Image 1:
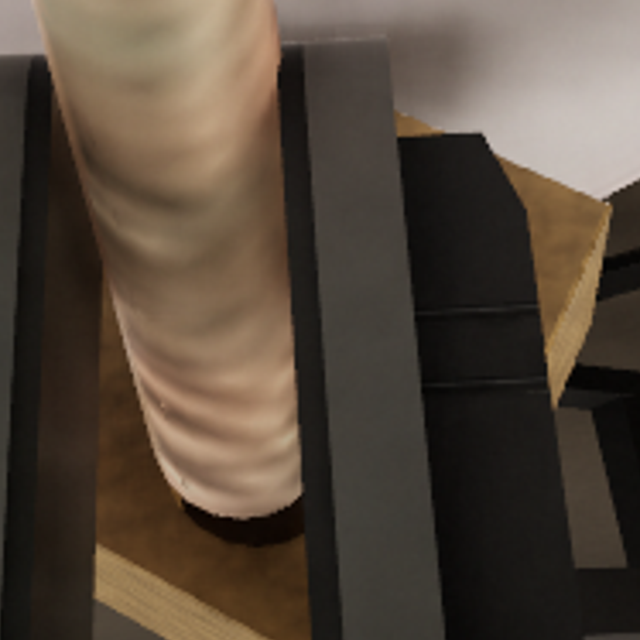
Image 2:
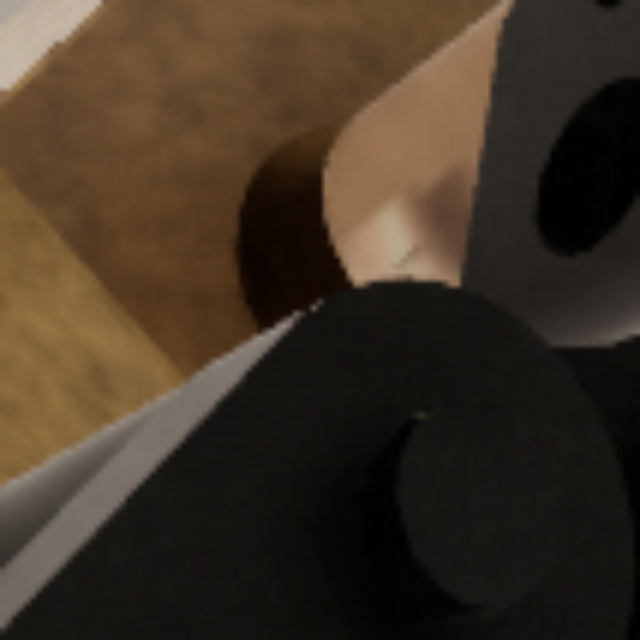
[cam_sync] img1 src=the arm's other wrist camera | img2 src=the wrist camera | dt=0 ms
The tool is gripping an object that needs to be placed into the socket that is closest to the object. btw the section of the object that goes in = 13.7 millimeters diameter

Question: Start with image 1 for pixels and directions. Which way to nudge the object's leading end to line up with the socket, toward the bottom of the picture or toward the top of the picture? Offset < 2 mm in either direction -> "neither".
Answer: neither
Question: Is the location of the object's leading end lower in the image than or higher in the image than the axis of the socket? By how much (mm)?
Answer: lower, 0.7 mm
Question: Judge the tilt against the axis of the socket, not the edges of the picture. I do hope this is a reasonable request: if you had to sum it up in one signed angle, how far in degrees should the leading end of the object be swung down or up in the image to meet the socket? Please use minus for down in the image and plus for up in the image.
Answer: +9°
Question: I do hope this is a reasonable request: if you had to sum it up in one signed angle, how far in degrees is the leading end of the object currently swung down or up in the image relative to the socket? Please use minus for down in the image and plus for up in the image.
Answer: -9°
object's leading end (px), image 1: (241, 434)
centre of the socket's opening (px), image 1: (255, 447)
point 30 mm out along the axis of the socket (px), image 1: (223, 331)
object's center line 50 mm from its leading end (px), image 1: (171, 74)
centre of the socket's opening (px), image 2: (359, 263)
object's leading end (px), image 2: (425, 231)
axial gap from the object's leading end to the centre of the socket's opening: 6.6 mm
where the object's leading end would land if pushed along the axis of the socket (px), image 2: (347, 271)
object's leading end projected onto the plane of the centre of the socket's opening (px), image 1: (248, 456)
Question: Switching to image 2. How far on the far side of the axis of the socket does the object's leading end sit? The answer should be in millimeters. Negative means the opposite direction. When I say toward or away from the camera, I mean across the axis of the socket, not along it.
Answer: -0.9
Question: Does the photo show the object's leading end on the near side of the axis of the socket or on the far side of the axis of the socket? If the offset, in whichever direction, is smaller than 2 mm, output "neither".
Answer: neither
